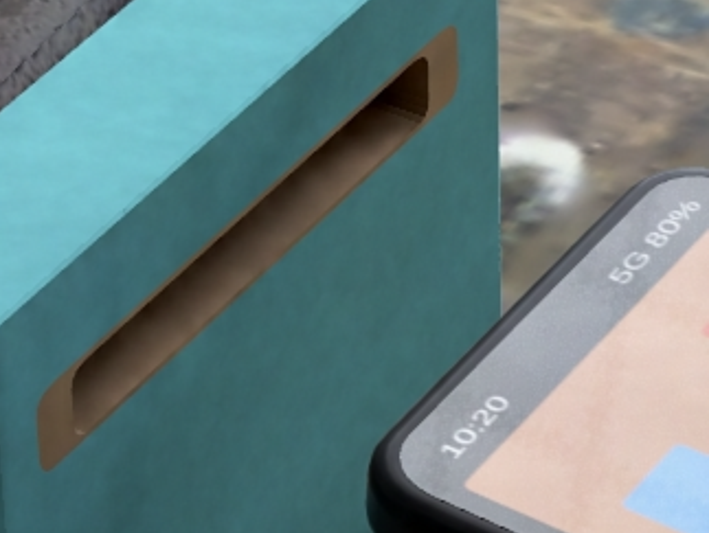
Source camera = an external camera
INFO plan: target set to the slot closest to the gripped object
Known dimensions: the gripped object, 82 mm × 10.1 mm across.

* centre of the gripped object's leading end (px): (505, 331)
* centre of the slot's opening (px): (257, 238)
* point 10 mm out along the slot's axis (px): (323, 262)
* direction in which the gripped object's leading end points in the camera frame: [-0.82, -0.35, 0.45]
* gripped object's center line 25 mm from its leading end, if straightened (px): (680, 395)
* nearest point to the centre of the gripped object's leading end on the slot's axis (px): (507, 329)
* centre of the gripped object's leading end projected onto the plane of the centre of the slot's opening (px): (255, 240)
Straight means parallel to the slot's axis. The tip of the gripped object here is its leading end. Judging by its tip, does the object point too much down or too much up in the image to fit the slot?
up
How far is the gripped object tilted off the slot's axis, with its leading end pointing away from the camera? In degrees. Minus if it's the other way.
-4.0
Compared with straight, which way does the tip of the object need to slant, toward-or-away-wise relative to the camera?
Away from the camera
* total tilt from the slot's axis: 5.0°
